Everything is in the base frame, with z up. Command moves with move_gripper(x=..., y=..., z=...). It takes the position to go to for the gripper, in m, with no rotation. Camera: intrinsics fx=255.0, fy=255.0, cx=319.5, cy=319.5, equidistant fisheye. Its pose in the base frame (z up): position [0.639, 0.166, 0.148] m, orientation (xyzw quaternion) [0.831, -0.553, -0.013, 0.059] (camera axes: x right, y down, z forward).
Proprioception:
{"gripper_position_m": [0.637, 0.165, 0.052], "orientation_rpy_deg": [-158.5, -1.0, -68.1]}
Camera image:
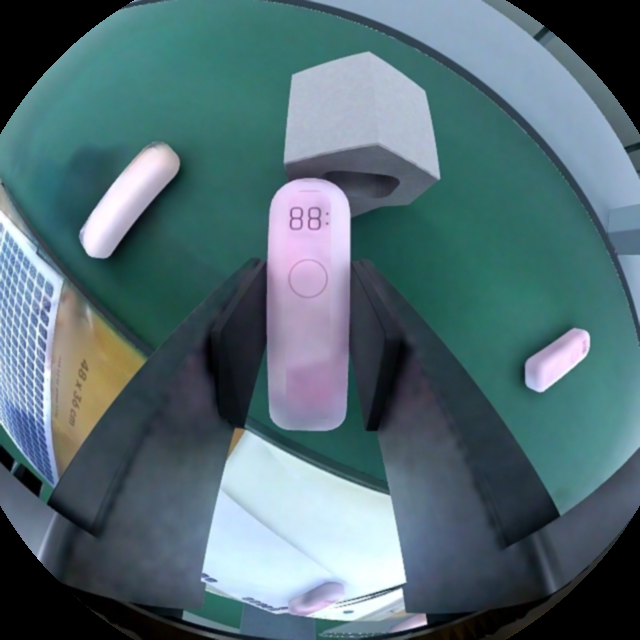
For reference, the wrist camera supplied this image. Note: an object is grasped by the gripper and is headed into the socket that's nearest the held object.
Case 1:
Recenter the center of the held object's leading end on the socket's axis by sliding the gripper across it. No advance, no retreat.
move_gripper(x=0.644, y=0.147, z=0.050)
